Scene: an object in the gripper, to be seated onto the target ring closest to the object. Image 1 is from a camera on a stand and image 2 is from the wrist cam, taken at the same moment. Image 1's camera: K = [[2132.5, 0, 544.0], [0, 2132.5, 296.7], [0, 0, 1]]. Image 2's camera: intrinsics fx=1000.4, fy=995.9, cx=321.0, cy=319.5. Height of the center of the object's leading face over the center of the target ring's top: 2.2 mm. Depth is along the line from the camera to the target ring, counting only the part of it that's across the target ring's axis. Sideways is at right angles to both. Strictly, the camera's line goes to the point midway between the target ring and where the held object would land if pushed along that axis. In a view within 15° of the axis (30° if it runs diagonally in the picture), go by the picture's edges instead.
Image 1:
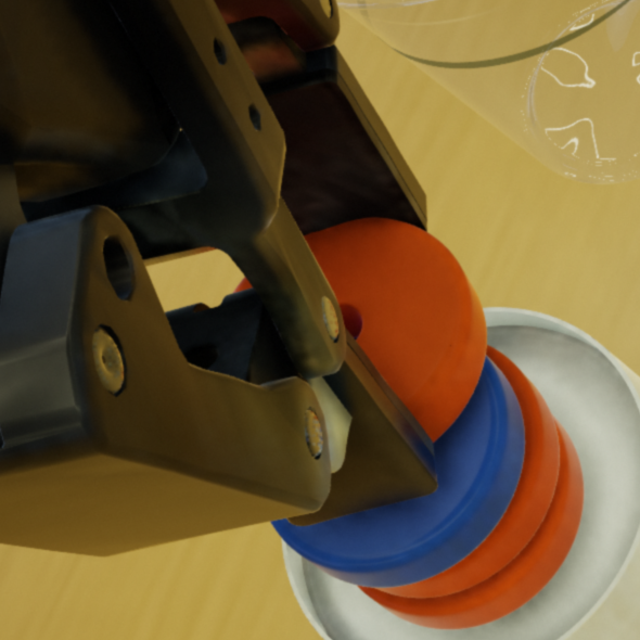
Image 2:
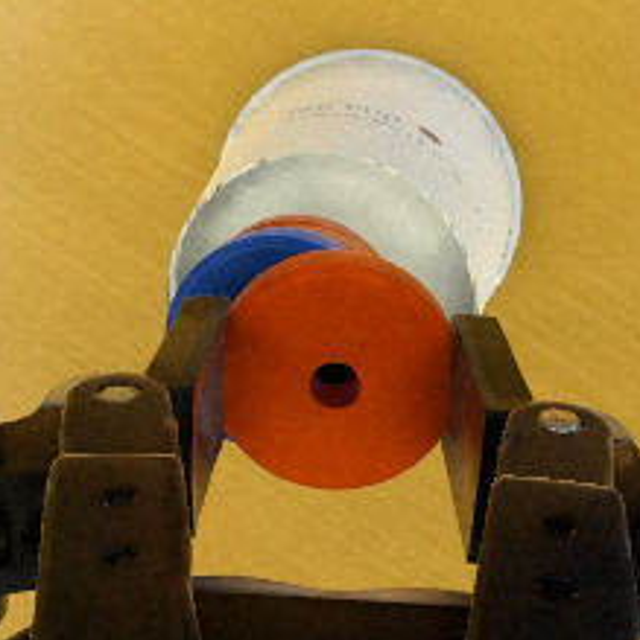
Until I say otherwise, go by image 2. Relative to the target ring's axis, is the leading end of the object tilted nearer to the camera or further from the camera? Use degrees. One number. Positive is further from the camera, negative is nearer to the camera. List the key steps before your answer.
Leading end at [336, 359]
10 mm back along its center line: [335, 386]
If it were straight, that would be at [328, 381]
The difference has a component of 2.5 px further from the camera
At about 6.26 px/mm, that's 2.5 / 6.26 = 0.4 mm
Its rear end leans asin(0.4 / 10) = 2° that way, so its leading end points nearer to the camera
So: -2

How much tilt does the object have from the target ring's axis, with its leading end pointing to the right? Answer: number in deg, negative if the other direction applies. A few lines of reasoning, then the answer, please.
Leading end at [336, 359]
10 mm back along its center line: [335, 386]
If it were straight, that would be at [328, 381]
The difference has a component of 8.1 px to the right
At about 6.73 px/mm, that's 8.1 / 6.73 = 1.2 mm
Its rear end leans asin(1.2 / 10) = 7° that way, so its leading end points to the left
So: -7
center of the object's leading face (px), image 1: [360, 364]
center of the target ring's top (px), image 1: [374, 436]
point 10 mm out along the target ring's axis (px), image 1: [343, 408]
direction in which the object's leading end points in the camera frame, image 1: [0.28, 0.53, 0.80]
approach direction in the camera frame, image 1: [0.35, 0.43, 0.84]
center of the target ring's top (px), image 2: [275, 351]
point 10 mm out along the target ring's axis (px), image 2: [264, 372]
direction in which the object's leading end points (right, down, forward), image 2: [0.03, -0.36, 0.93]
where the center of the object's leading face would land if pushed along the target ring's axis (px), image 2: [337, 355]
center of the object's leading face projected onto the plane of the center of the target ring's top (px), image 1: [367, 371]
